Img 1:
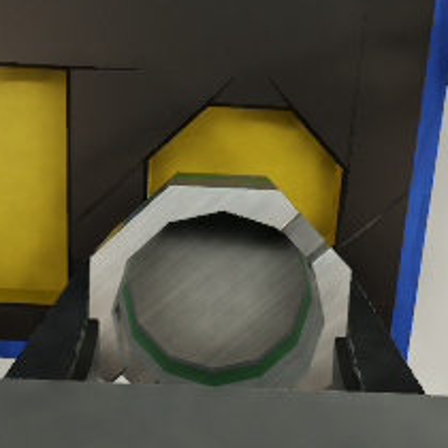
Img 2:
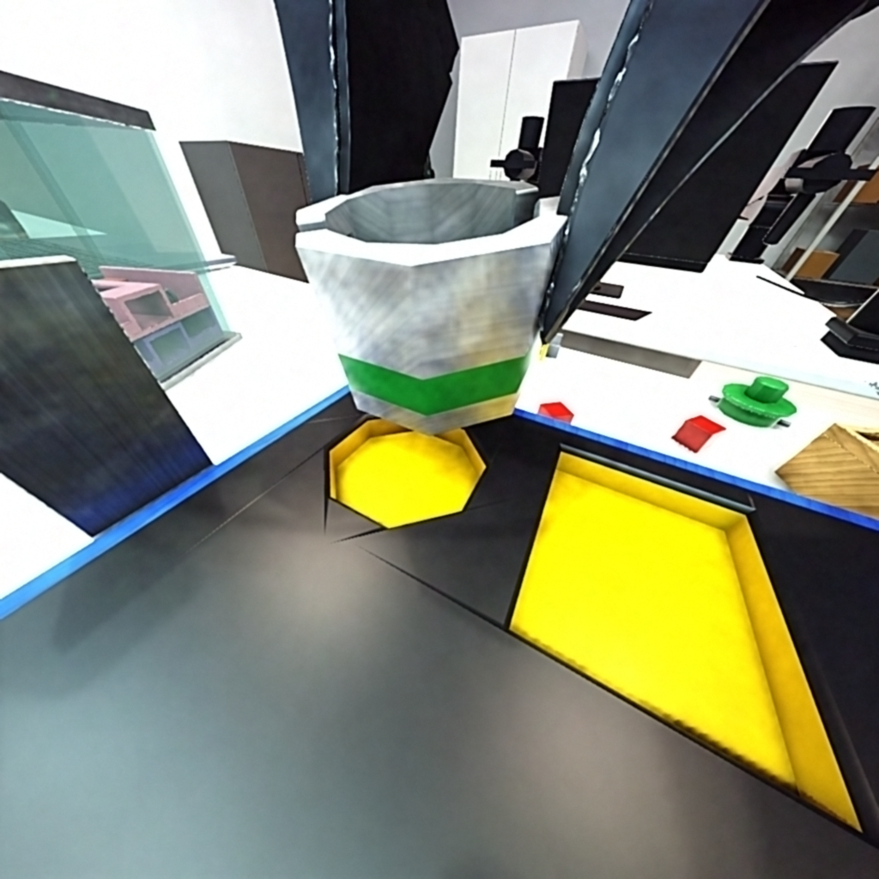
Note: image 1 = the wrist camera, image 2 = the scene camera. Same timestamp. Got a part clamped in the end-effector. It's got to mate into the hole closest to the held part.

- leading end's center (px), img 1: (216, 279)
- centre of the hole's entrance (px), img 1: (242, 205)
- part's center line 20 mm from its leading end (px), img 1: (217, 302)
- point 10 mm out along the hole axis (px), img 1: (243, 219)
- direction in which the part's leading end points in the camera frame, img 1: [0.00, -0.12, 0.99]
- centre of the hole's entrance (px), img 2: (407, 454)
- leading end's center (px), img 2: (439, 364)
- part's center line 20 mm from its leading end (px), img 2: (435, 275)
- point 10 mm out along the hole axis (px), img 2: (406, 427)
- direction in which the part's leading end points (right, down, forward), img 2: [0.04, 0.62, 0.78]
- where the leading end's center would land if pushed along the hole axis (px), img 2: (435, 447)
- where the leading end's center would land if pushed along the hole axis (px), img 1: (216, 232)

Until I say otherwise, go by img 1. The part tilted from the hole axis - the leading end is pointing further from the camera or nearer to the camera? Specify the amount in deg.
further, 12 degrees

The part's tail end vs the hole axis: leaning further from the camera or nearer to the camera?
nearer

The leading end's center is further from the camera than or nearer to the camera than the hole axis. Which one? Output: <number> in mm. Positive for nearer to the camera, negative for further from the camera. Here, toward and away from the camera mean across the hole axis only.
-6.2

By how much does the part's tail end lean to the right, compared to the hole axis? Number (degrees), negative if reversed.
1

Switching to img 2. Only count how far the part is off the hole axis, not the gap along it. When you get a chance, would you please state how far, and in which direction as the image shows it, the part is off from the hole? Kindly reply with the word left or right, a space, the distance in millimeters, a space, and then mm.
right 8.1 mm
